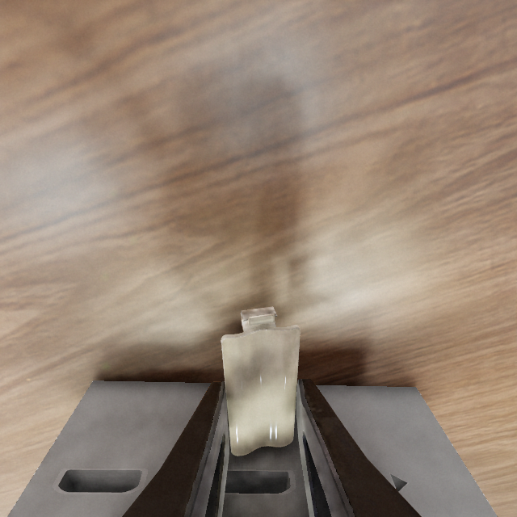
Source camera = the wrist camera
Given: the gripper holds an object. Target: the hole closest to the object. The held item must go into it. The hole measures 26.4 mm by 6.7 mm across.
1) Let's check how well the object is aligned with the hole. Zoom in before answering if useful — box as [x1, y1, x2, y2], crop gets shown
[130, 237, 410, 517]
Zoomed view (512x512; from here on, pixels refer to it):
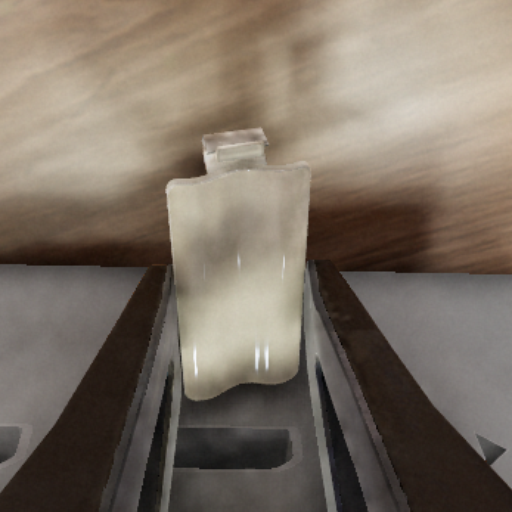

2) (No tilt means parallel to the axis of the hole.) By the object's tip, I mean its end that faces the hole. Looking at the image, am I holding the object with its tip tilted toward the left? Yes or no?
No

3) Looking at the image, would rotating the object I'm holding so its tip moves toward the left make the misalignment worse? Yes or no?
No

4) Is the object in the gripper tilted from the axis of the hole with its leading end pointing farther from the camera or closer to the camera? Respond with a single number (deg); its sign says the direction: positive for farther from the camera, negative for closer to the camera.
0

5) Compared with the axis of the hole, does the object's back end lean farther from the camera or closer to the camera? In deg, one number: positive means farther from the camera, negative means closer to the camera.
0

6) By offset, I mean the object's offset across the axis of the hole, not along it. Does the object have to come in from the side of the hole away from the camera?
Yes

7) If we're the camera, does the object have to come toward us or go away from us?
toward us

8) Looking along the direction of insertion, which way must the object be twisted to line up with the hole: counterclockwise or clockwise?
clockwise

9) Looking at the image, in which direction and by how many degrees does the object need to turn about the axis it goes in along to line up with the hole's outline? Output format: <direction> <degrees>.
clockwise 10

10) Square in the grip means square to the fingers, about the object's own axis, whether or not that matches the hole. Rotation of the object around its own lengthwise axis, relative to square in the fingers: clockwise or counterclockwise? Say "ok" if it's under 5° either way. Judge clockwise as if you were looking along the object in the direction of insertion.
Counterclockwise

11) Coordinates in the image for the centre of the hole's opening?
(223, 447)

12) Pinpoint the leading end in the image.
(242, 387)

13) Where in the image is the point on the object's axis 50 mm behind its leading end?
(240, 201)

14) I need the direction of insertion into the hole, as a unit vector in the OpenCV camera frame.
[-0.05, 0.90, 0.42]

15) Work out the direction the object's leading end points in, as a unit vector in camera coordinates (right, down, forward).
[0.01, 0.90, 0.43]

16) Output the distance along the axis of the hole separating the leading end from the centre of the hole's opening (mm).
2.6 mm

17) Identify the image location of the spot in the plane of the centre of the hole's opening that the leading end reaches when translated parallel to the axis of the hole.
(241, 395)

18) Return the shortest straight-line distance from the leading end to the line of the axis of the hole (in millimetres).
10.2 mm
